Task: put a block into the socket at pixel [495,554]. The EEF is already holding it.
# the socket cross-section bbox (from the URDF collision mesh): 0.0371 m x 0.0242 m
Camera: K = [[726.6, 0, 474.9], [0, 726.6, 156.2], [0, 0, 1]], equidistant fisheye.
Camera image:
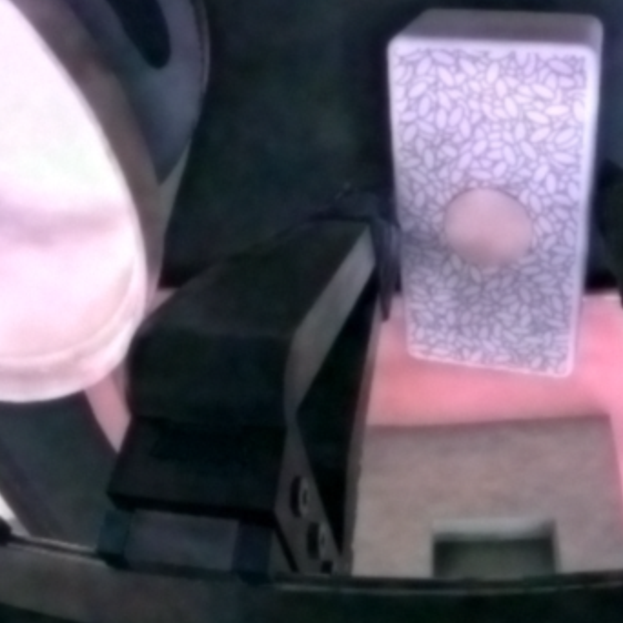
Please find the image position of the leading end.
(498, 338)
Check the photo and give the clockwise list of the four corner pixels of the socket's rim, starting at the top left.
(430, 519), (556, 515), (563, 587), (430, 592)
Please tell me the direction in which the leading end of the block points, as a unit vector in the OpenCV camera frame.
[0.02, 0.91, 0.42]
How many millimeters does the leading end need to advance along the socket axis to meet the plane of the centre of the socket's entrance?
75.9 mm
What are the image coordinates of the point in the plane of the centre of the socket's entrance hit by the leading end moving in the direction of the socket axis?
(495, 499)
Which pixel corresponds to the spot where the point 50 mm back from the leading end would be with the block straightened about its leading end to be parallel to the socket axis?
(500, 153)
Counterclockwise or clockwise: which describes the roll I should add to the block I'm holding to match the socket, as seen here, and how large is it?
Counterclockwise, 13°.
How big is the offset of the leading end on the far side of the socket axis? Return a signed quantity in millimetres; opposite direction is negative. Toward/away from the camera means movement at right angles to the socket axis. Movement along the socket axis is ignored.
+18.6
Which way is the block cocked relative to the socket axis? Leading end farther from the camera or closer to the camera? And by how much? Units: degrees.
closer, 10°
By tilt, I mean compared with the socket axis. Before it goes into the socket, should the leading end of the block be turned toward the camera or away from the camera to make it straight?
away
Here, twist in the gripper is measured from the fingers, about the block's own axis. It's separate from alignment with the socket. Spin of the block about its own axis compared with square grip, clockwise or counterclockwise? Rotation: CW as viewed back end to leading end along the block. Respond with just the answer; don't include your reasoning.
clockwise
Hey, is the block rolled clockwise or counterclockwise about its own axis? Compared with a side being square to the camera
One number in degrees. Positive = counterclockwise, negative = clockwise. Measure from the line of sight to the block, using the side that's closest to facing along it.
-10
